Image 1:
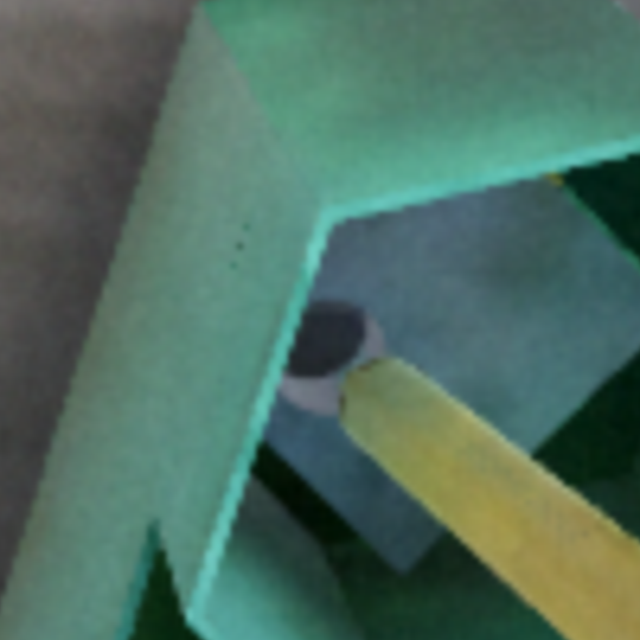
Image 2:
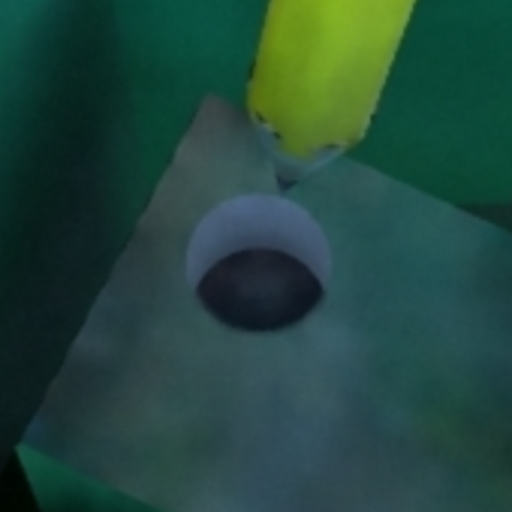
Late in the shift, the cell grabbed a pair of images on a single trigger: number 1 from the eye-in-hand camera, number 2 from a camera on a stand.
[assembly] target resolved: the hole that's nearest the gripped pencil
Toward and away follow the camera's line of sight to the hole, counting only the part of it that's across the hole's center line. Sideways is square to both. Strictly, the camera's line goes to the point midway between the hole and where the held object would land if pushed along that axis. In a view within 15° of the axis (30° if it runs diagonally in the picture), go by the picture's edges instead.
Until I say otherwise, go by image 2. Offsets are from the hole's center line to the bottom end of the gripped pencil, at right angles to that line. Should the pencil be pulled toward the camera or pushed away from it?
pulled
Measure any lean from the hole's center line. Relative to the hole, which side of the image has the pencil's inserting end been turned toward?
Left
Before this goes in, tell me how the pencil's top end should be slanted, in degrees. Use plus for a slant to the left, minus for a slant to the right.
+6°
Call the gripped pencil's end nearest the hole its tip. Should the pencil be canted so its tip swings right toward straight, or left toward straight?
Right
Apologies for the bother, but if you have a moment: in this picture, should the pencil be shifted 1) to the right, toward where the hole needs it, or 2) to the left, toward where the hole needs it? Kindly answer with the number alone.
2
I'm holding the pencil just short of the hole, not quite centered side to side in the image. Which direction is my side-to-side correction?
Leftward.
